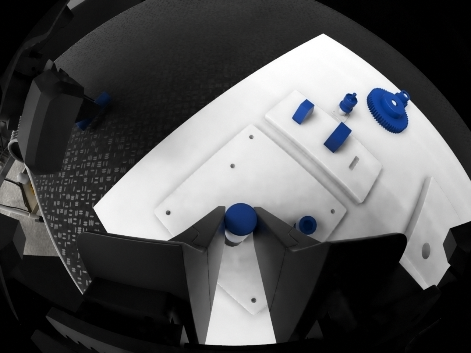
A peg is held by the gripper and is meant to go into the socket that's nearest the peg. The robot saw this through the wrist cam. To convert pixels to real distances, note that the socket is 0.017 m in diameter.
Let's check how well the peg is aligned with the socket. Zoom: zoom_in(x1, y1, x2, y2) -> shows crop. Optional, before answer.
zoom_in(190, 180, 290, 280)
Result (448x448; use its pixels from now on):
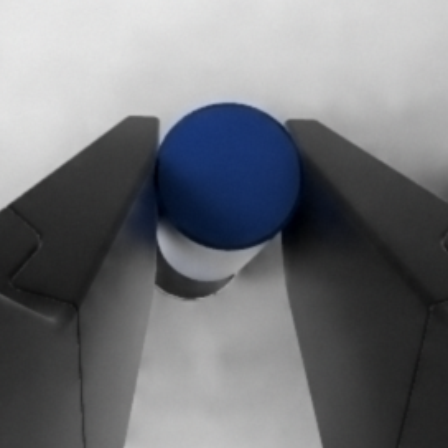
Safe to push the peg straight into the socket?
Not yet. Swing the peg's back end 2 deg left and 4 deg down in the image, pivoting on its bottom. Move the peg 2.7 mm left and 2.4 mm down in the image. Then slide it straight in.
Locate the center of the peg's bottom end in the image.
x=207, y=231
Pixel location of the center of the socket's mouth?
x=190, y=246
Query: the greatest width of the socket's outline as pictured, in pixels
108 px
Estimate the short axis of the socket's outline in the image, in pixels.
106 px
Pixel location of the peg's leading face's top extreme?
x=207, y=182
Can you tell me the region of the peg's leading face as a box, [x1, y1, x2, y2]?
[156, 182, 257, 281]
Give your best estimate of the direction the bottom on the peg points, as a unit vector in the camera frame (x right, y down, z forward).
[-0.04, 0.39, 0.92]
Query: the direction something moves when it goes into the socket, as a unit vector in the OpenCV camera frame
[0.00, 0.32, 0.95]
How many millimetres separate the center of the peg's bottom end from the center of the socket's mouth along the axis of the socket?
Can't tell exactly when looking along the axis: roughly 0 to 13 mm. A look from the side would settle it.
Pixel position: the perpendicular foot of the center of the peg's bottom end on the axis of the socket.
x=190, y=246
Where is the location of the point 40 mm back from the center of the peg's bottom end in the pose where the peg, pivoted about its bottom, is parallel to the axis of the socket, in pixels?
x=209, y=214
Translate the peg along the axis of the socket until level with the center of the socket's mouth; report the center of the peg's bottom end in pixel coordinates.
x=207, y=231
